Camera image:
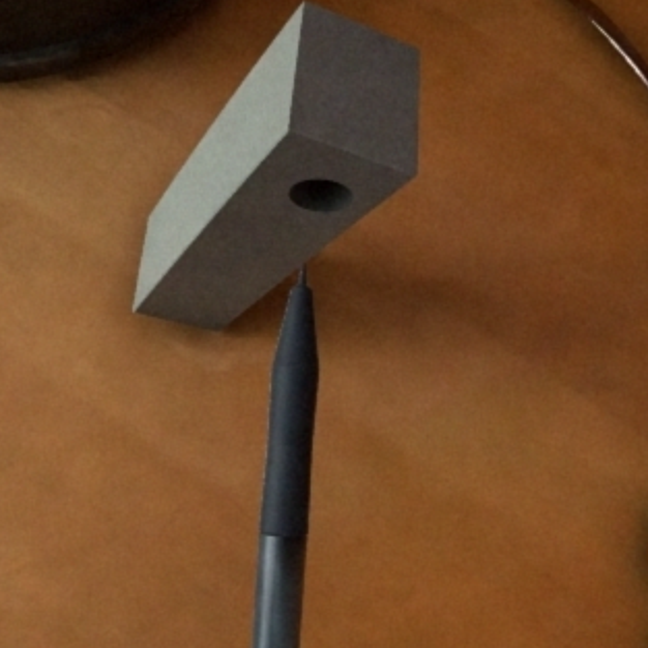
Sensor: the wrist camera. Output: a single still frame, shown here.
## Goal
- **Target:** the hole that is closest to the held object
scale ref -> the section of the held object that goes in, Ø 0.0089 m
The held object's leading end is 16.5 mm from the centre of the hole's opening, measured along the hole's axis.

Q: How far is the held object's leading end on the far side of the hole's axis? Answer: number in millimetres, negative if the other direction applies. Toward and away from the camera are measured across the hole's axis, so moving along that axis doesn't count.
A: -3
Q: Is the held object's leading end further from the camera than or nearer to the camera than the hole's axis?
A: Nearer
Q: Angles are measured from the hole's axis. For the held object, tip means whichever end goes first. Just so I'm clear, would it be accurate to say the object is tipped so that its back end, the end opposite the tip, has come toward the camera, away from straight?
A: No
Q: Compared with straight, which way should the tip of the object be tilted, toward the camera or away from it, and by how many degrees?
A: Away from the camera, 11°
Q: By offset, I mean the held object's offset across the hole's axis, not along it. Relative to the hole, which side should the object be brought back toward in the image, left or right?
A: Right
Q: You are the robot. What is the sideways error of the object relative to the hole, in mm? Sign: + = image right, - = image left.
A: -2 mm
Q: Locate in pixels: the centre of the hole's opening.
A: (321, 196)
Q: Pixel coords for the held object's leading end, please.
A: (303, 263)
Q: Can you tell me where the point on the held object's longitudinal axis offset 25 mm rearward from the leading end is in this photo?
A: (293, 396)
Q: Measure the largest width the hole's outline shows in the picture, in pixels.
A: 65 px
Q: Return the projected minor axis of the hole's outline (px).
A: 33 px
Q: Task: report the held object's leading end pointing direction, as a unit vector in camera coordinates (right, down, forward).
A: [0.07, -0.99, 0.09]
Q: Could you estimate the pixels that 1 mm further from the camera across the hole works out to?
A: 2.5
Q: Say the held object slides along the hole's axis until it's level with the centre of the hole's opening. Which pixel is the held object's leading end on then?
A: (310, 188)
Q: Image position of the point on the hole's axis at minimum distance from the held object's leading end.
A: (314, 270)
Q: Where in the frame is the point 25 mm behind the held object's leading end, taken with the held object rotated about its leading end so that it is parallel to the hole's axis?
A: (292, 392)
